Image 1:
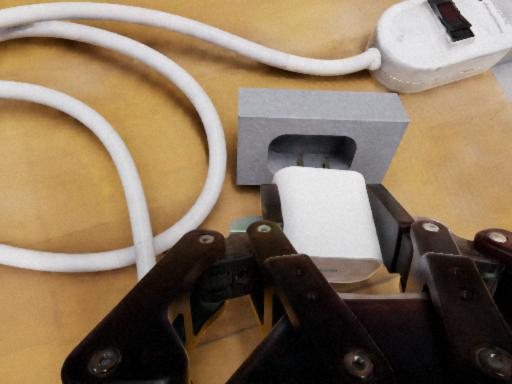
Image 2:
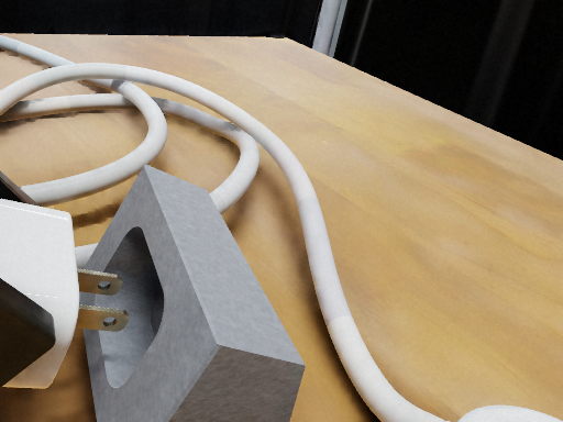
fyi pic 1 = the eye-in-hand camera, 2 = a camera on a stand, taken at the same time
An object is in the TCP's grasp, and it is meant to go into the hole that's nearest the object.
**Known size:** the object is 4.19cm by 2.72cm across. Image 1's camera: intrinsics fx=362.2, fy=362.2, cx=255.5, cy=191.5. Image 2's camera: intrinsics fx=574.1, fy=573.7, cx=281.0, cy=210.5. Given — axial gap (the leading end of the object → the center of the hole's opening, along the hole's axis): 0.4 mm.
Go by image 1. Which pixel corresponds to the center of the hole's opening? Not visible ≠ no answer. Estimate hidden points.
(310, 157)

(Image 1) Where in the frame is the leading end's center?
(311, 158)

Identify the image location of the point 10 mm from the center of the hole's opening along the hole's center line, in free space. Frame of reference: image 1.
(313, 171)

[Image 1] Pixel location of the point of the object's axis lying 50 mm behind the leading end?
(324, 252)

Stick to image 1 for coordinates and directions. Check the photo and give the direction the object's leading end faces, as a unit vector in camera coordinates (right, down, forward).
[-0.02, -0.83, 0.55]

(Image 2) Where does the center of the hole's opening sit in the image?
(125, 301)

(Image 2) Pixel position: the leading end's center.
(123, 303)

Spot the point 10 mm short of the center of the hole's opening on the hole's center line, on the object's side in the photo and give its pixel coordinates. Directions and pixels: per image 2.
(88, 291)

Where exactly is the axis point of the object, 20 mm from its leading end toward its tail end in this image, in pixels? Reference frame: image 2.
(41, 292)

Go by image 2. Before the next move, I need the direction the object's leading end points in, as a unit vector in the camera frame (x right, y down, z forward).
[0.82, 0.21, 0.53]

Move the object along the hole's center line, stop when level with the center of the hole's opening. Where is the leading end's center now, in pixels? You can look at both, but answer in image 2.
(125, 303)

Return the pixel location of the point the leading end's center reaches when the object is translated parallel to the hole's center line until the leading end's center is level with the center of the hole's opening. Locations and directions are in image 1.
(311, 157)

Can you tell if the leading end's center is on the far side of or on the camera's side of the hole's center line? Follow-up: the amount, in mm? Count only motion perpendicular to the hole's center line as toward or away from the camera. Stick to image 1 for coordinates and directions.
Far side, 1 mm

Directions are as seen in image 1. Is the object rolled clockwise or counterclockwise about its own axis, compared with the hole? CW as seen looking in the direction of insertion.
Clockwise

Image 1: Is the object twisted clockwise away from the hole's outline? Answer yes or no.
Yes

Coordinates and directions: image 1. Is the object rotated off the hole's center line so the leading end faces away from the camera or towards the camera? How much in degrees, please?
Towards, 8 deg

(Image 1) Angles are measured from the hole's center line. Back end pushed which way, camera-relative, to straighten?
Toward the camera.

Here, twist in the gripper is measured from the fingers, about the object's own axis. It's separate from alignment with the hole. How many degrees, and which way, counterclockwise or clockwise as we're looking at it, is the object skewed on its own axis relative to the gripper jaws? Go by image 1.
8 degrees clockwise

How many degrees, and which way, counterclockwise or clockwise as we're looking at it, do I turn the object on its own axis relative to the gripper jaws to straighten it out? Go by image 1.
8 degrees counterclockwise

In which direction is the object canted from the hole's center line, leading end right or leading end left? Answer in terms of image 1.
Right

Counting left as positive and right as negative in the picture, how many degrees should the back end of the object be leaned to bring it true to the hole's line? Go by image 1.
-2°
